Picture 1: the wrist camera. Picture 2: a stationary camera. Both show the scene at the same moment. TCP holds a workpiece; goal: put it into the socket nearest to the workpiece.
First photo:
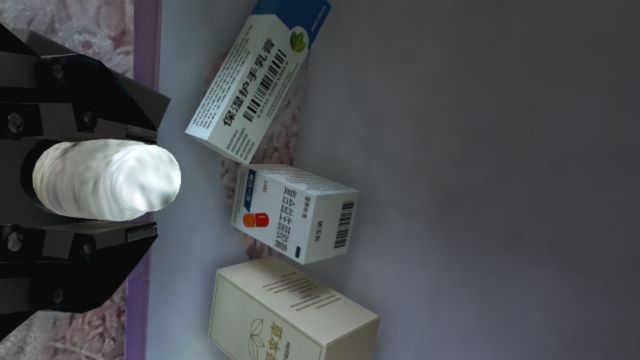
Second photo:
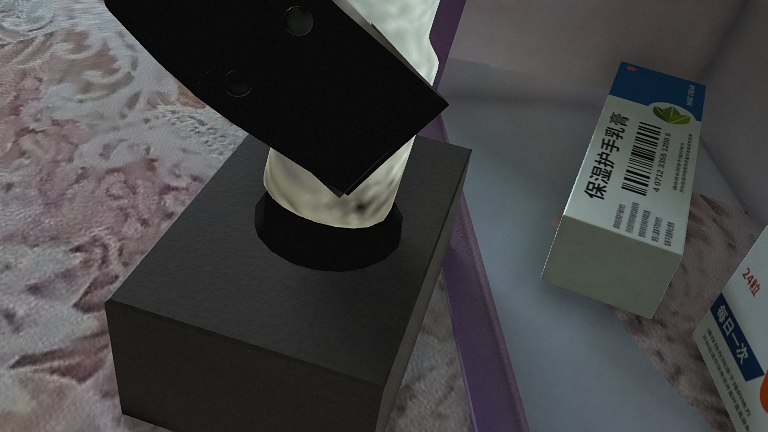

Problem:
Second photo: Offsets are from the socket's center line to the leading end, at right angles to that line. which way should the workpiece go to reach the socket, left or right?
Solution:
right
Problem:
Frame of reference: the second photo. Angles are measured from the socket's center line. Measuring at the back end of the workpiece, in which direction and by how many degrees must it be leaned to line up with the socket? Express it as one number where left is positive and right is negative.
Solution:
+10°
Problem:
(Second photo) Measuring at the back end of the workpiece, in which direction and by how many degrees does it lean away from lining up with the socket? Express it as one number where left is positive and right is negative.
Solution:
-10°
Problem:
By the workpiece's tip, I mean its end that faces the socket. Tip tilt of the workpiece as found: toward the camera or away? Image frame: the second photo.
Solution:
As found, the tip is tilted 15° toward the camera.
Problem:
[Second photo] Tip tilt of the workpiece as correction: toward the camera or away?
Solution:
As correction, the tip should be tilted 15° away from the camera.
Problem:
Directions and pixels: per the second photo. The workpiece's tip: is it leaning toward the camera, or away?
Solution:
toward
